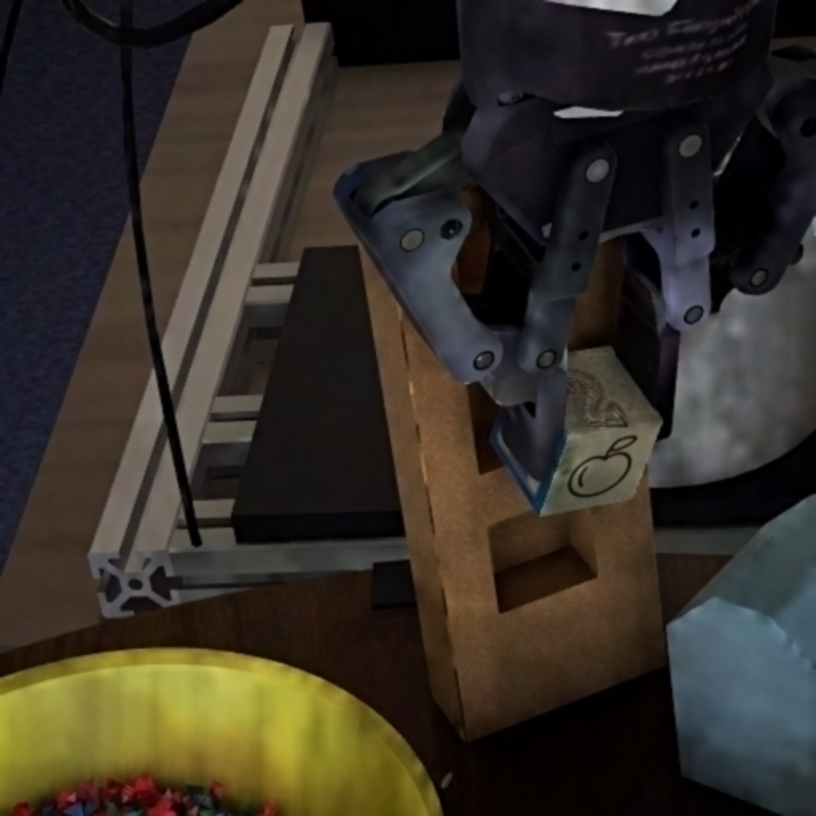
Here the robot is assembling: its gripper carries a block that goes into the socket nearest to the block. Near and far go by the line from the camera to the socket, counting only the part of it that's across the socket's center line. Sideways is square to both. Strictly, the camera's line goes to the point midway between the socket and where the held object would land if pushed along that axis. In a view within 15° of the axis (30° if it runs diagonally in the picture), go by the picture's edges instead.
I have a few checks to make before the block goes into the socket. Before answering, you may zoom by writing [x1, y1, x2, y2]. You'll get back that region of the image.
[370, 260, 710, 600]
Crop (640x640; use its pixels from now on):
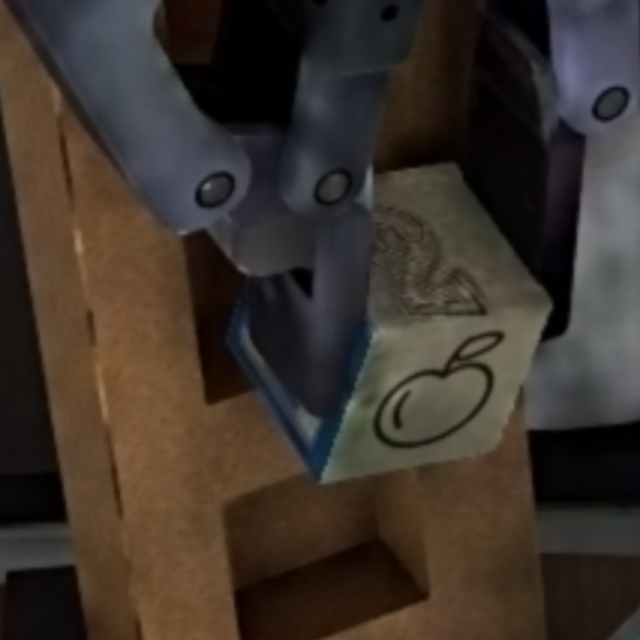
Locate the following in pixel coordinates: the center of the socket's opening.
[292, 283]
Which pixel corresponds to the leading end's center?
[338, 250]
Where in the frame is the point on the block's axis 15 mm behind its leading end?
[387, 322]
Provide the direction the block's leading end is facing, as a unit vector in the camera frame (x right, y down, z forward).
[-0.42, -0.68, 0.60]
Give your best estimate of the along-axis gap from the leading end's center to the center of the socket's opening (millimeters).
6
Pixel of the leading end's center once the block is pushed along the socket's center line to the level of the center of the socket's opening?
[321, 230]
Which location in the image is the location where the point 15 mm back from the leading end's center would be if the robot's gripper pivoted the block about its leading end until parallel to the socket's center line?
[385, 301]
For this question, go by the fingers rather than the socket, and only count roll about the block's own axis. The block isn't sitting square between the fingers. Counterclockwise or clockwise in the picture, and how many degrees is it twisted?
Clockwise, 10°
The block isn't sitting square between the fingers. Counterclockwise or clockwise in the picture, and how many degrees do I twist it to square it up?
Counterclockwise, 10°
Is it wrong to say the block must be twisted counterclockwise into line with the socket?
No
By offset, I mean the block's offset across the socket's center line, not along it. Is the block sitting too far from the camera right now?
No
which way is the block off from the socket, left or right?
right
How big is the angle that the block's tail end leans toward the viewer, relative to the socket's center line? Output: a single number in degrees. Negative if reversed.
-14
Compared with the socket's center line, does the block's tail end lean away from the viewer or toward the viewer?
Away
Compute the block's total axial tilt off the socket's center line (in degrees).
16
